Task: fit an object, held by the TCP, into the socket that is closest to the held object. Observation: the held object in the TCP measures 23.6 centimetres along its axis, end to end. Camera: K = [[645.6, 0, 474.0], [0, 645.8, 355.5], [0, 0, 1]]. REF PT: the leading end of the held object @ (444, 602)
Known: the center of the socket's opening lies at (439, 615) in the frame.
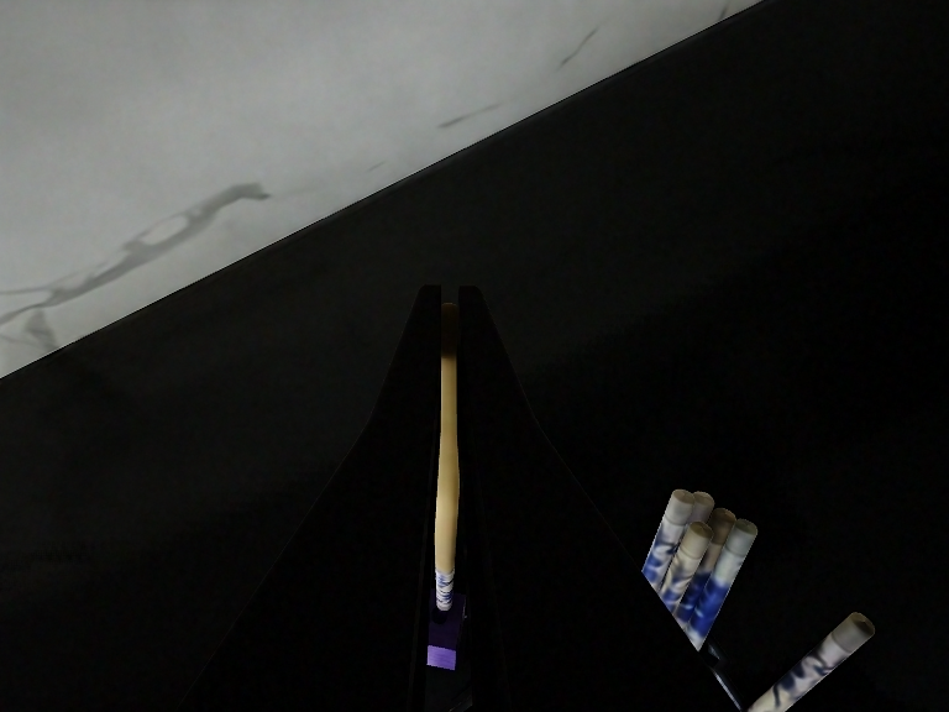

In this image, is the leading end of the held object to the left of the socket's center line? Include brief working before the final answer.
Leading end at (444, 602), socket at (439, 615)
Gap along the axis ≈ 2.5 mm
Pushed straight in, it lands at (444, 604)
Its miss has a component of 5.4 px right
Scale that way ≈ 2.11 px/mm
Offset = 5.4 / 2.11 = 2.6 mm
So: no
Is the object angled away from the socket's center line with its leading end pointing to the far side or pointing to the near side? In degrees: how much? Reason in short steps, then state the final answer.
Leading end at (444, 602)
50 mm back along its center line: (445, 578)
If it were straight, that would be at (444, 567)
The difference has a component of 10.5 px to the near side
At about 2.44 px/mm, that's 10.5 / 2.44 = 4.3 mm
Its tail end leans asin(4.3 / 50) = 5° that way, so its leading end points to the far side
So: 5 degrees to the far side
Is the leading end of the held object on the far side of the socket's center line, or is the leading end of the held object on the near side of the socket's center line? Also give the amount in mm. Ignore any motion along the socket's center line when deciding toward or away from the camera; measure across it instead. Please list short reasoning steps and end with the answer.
Leading end at (444, 602), socket at (439, 615)
Gap along the axis ≈ 2.5 mm
Pushed straight in, it lands at (444, 604)
Its miss has a component of 10.5 px to the far side
Scale that way ≈ 2.18 px/mm
Offset = 10.5 / 2.18 = 4.8 mm
So: 4.8 mm to the far side
